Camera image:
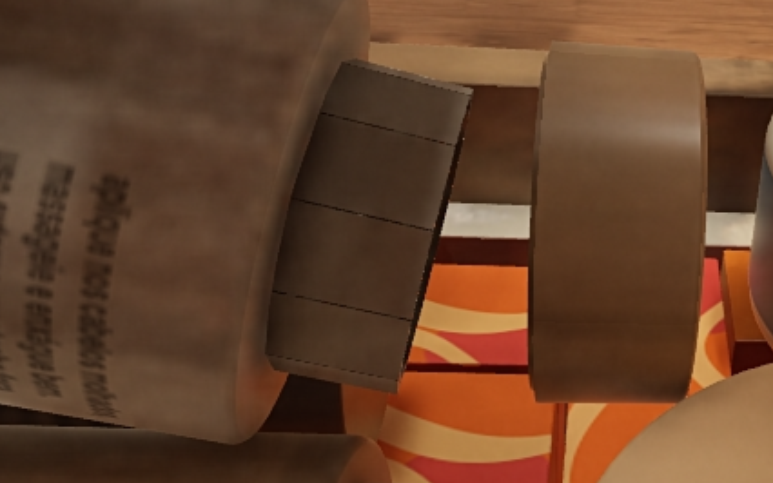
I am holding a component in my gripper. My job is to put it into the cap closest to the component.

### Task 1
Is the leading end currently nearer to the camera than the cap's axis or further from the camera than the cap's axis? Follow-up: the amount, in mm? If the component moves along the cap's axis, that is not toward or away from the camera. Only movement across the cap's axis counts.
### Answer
Unclear from this view: probably between 9.0 mm nearer and 9.0 mm further. A closer look or another angle would help.
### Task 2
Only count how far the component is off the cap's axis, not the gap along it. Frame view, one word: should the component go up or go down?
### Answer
up
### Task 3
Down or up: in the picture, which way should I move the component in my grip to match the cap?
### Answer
up
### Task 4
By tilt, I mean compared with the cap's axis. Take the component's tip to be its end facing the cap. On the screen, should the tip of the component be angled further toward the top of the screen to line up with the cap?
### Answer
Yes
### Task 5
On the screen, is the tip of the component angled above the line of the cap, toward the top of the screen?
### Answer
No
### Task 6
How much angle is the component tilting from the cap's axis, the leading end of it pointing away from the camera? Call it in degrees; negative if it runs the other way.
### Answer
7
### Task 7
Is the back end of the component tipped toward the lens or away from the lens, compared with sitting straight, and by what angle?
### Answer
Toward the lens, 7°
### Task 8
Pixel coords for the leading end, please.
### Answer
(437, 239)
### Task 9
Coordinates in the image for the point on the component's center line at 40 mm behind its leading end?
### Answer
(104, 165)
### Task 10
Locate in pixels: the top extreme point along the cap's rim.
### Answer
(548, 59)
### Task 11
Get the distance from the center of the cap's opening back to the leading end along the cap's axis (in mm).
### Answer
13.0 mm
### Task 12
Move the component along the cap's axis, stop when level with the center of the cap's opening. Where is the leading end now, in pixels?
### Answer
(540, 242)
